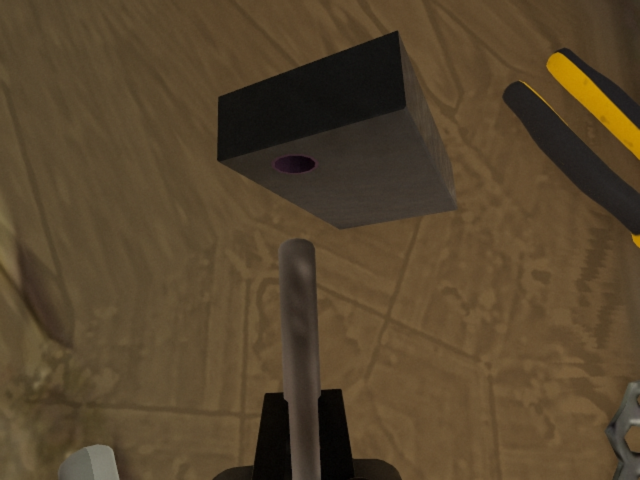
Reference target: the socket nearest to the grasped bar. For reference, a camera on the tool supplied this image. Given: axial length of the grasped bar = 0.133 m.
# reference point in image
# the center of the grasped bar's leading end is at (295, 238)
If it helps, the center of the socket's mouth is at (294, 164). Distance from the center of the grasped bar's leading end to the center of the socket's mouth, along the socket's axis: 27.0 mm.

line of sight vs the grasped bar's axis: 88 degrees
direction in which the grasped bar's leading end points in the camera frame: [-0.05, -1.00, 0.03]
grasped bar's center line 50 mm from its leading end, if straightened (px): (301, 401)
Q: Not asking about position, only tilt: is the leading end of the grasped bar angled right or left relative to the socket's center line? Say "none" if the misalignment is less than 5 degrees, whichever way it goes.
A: none
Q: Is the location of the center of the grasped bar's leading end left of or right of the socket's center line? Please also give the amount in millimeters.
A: left, 0.5 mm
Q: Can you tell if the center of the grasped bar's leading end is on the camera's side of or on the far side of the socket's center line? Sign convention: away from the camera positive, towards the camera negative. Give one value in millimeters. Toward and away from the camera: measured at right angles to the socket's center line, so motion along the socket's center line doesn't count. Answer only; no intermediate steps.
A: -2.4
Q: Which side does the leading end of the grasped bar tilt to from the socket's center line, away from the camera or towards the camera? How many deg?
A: towards, 12 degrees
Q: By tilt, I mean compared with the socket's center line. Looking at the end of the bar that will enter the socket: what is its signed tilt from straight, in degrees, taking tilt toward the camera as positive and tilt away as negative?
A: 12°
